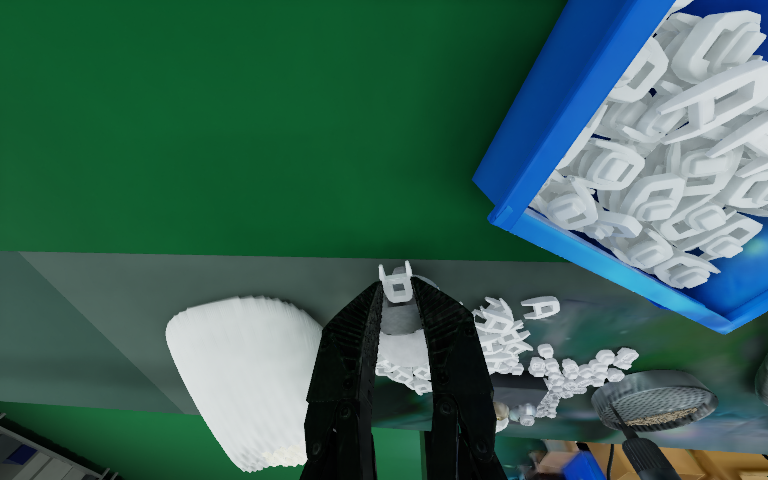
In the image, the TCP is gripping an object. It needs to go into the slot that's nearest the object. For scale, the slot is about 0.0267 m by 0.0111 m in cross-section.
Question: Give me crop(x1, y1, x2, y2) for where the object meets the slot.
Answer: crop(350, 250, 450, 350)
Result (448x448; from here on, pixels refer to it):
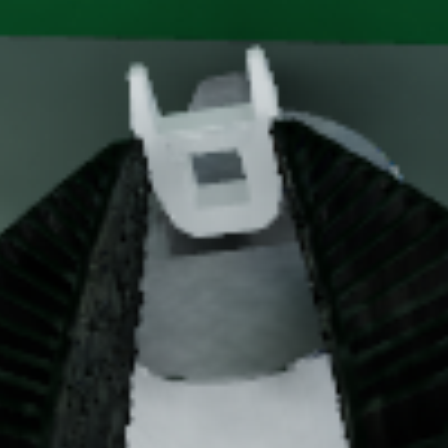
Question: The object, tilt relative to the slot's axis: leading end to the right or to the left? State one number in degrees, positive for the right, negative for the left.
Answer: -2
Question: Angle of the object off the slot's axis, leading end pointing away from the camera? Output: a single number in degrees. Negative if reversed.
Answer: -9
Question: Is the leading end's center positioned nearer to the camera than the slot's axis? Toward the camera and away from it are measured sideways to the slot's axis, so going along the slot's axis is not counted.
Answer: Yes
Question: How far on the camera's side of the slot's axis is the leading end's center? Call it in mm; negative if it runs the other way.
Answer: 1.6
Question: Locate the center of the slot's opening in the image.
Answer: (230, 225)
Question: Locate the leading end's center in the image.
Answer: (229, 222)
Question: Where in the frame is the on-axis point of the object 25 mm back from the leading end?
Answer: (200, 92)
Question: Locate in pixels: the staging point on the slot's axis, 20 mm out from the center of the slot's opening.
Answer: (205, 136)
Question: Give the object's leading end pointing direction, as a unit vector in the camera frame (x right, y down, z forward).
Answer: [0.21, 0.91, 0.36]
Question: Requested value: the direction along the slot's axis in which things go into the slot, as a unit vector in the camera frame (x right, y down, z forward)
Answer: [0.23, 0.83, 0.50]
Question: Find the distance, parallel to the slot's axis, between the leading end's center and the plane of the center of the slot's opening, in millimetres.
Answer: 2.3 mm
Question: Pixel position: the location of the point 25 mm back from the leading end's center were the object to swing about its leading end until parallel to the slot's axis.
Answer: (197, 107)
